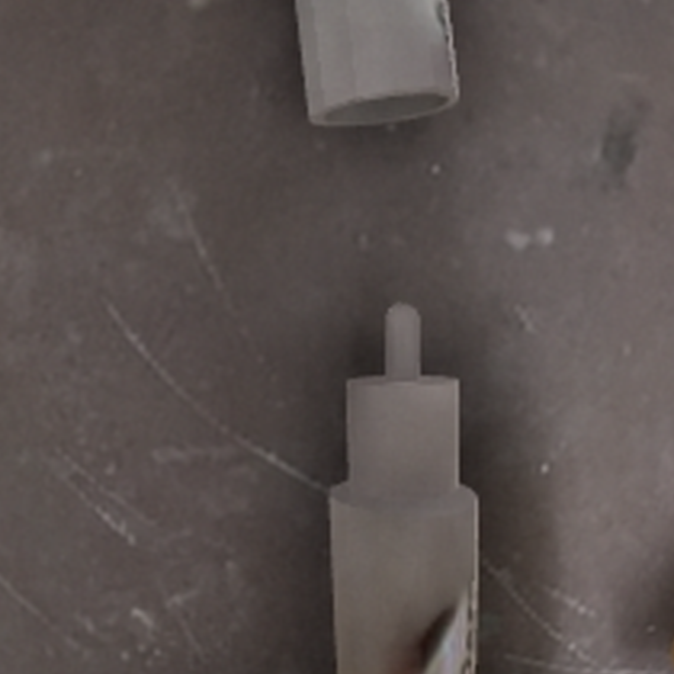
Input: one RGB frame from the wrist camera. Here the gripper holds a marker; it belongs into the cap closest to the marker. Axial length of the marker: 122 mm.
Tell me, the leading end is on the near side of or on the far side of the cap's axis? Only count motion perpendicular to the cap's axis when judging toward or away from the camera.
near side

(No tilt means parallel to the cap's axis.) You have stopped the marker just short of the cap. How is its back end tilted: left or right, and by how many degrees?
Left, 5°

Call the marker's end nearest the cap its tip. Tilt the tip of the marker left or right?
Left

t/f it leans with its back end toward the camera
true

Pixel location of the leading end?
(401, 303)

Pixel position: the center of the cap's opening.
(384, 108)

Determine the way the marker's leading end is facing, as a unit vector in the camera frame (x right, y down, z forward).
[-0.01, -0.97, -0.25]

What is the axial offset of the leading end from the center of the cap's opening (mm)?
19.8 mm

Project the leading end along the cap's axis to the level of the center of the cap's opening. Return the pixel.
(380, 103)

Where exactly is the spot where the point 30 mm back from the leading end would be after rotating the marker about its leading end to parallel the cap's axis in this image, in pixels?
(431, 586)
